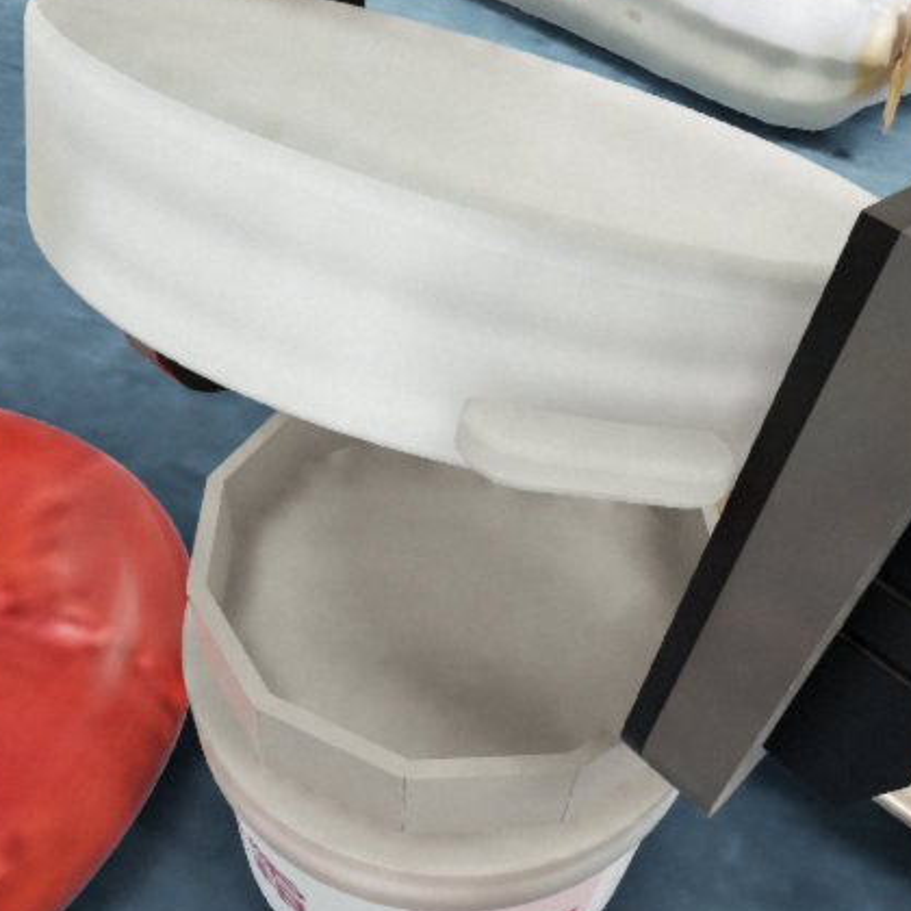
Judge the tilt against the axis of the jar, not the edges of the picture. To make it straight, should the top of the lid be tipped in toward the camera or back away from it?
It should be tipped 14 degrees in toward the camera.

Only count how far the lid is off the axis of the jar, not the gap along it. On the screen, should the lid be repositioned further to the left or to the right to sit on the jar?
It should be repositioned further to the right.

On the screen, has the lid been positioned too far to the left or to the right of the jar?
It has been positioned too far to the left.

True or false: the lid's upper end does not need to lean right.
true
